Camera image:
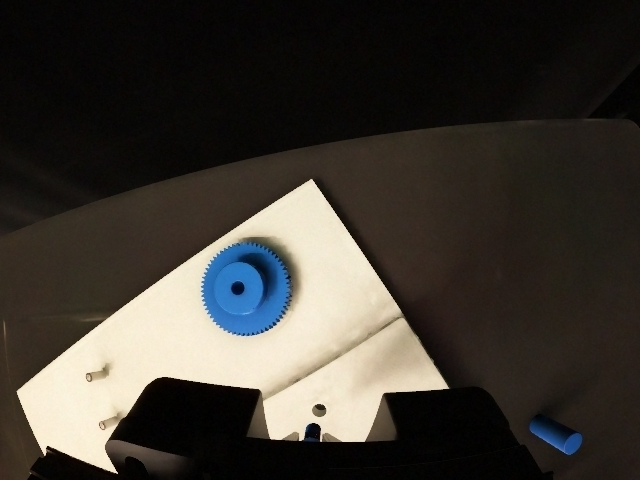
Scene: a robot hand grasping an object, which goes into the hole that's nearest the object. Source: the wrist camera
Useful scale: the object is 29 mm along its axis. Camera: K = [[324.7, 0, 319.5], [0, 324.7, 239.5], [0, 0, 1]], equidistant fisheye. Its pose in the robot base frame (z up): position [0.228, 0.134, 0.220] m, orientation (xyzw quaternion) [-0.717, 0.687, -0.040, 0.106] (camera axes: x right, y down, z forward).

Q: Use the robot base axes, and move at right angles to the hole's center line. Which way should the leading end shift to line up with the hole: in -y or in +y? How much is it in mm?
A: -y, 0.5 mm

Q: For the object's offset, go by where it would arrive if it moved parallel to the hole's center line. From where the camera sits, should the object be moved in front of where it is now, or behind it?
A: in front

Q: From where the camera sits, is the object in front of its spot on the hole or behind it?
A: behind

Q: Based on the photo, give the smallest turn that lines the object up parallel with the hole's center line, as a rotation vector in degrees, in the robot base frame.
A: [-3, 7, 0]

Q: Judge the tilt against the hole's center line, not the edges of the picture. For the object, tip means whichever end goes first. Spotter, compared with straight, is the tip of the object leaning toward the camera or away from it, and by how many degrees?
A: Toward the camera, 6°

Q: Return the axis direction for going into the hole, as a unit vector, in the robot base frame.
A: [0.00, 0.00, -1.00]

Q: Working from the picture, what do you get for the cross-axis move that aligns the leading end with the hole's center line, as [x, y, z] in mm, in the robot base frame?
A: [1.6, -0.5, 0.0]

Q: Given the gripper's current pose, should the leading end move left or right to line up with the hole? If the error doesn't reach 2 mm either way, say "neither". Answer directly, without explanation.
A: neither
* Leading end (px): x=313, y=428
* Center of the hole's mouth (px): x=319, y=410
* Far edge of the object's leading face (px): x=311, y=434
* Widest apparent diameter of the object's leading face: 15 px
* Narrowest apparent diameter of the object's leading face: 13 px
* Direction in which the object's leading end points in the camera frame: [0.04, 0.08, 1.00]
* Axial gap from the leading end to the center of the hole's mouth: 28.9 mm
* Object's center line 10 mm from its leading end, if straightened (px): x=311, y=435
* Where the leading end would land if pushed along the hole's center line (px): x=318, y=412
